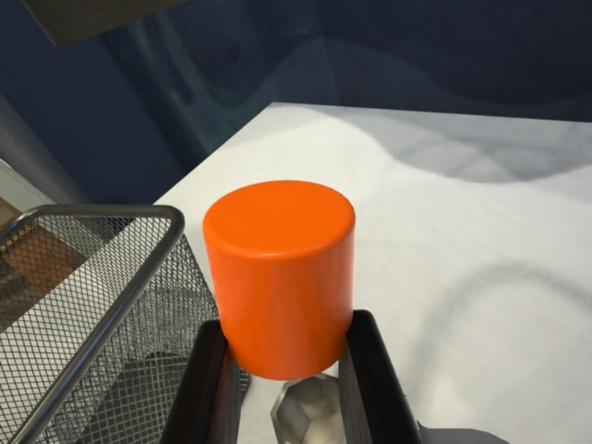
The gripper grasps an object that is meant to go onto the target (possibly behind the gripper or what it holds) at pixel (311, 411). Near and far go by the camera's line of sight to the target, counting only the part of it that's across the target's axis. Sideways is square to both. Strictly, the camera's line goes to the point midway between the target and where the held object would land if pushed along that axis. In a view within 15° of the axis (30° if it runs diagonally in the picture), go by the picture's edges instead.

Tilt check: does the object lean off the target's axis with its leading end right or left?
Left
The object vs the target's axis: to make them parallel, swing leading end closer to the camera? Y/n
No
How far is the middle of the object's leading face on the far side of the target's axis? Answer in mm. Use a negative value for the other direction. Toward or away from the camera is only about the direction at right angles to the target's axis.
+3.8
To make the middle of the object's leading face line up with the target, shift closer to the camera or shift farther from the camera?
Closer
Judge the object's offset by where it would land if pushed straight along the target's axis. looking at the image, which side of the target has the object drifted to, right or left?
right
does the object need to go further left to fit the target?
yes
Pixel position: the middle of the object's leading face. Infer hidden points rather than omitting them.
[288, 330]
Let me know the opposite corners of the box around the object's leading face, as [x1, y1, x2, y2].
[225, 288, 351, 384]
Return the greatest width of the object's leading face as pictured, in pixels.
127
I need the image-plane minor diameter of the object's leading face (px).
94
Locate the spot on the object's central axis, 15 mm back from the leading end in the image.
[283, 267]
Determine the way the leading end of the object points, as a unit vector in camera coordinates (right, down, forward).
[0.05, 0.86, 0.51]
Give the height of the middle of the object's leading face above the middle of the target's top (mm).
23.6
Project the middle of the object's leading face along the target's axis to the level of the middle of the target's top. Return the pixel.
[319, 385]
